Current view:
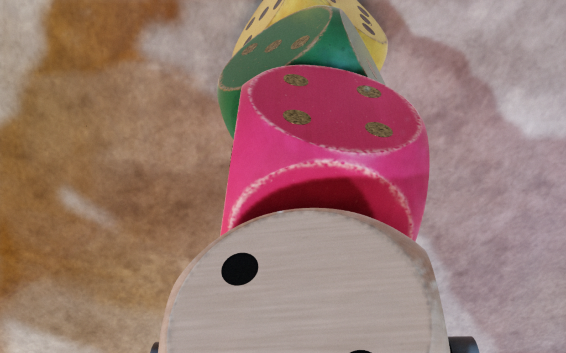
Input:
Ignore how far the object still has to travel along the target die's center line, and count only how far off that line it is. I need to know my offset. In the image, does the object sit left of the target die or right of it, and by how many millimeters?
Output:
Left of it, 2.4 mm
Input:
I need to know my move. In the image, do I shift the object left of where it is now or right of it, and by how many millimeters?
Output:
Right of it, 2.4 mm
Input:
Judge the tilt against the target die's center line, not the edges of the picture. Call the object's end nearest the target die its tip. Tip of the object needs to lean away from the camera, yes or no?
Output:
Yes
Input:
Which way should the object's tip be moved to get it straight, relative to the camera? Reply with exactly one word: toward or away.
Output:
away
